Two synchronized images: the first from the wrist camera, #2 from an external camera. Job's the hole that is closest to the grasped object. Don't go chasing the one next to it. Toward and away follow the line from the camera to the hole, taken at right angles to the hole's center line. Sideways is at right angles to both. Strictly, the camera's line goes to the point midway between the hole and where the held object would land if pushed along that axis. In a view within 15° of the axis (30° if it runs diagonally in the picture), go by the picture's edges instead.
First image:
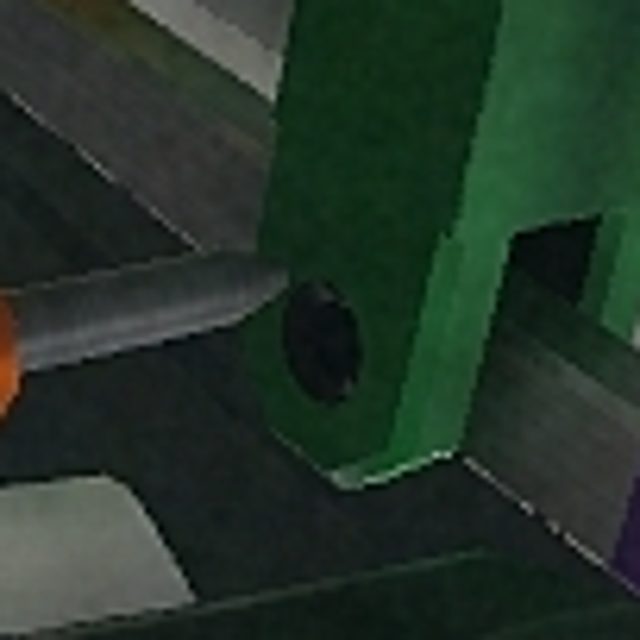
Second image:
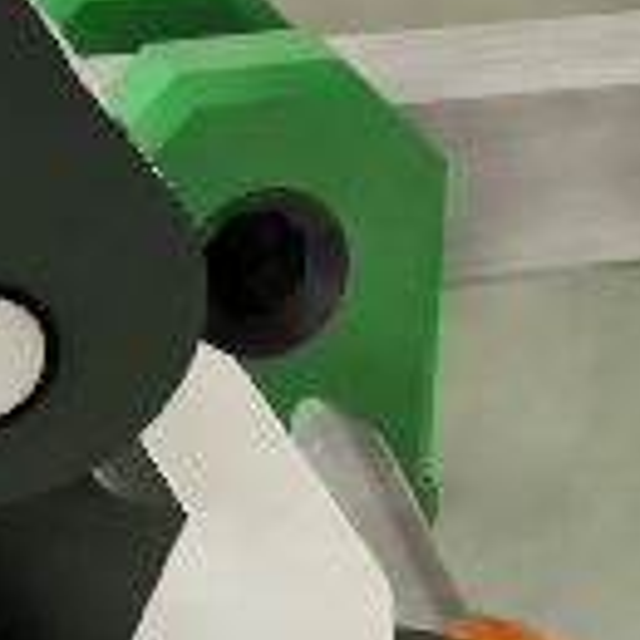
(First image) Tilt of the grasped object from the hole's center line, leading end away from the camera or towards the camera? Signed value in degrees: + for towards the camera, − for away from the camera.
-9

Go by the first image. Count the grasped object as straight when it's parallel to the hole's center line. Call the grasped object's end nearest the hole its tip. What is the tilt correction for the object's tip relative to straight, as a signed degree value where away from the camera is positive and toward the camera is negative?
-9°

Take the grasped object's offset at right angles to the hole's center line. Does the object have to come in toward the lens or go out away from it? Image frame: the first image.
out

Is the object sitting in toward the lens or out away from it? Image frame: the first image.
in

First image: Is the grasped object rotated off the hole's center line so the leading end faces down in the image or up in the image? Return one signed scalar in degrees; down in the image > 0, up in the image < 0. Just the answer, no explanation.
-2
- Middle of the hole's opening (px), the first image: (320, 342)
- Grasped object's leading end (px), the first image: (275, 274)
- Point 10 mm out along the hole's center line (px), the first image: (224, 362)
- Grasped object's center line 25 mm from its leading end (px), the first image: (43, 325)
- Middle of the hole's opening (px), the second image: (264, 274)
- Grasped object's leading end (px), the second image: (314, 418)
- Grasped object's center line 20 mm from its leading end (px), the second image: (401, 596)
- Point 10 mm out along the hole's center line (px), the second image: (331, 342)
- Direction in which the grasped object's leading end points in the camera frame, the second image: [-0.26, -0.57, 0.78]
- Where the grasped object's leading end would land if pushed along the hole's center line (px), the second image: (278, 380)
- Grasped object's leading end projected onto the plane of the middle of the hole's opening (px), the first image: (328, 265)
